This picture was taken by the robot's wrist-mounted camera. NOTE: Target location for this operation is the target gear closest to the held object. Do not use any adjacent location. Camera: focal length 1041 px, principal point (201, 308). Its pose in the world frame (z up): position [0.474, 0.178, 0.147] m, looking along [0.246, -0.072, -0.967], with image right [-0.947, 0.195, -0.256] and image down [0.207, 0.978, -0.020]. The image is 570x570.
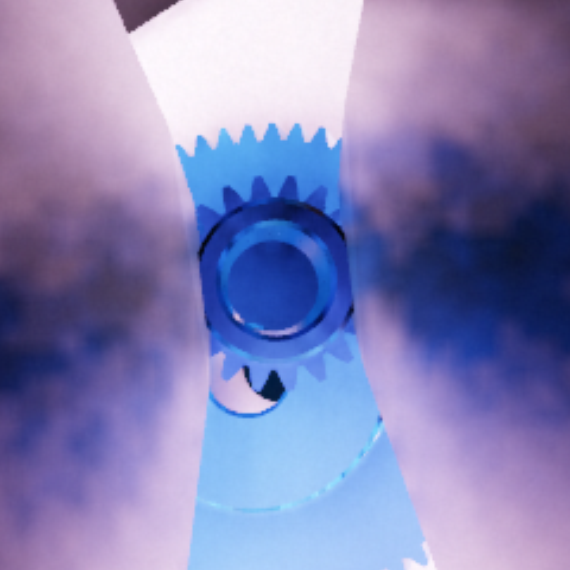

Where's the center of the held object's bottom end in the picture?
(272, 285)
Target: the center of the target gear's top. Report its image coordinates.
(246, 370)
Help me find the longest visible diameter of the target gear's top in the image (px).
286 px
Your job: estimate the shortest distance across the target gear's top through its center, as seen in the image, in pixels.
277 px
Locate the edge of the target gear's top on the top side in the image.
(246, 227)
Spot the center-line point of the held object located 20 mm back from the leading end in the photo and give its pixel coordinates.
(275, 280)
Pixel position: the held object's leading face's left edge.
(173, 286)
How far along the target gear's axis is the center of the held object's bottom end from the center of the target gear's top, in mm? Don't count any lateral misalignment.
Hard to tell when looking along the axis: about 0 to 12 mm. A look from the side would settle it.
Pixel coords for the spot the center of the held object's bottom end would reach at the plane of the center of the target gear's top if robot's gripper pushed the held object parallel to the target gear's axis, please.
(281, 287)
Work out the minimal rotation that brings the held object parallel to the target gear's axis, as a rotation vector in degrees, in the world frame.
[3, 11, 0]
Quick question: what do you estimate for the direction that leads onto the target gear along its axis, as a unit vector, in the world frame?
[0.00, 0.00, -1.00]
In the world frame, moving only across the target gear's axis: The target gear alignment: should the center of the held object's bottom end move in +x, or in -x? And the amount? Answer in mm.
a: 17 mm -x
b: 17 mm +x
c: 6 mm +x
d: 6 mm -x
c
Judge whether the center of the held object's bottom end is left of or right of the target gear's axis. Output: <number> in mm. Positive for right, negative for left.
4
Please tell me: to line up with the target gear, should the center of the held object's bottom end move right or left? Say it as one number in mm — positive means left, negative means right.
4
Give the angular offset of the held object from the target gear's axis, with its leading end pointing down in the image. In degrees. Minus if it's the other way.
-1
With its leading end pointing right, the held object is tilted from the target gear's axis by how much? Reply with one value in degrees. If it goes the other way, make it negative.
-12
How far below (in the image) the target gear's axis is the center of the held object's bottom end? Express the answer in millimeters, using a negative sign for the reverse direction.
-10
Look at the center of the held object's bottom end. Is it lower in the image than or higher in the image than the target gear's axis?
Higher
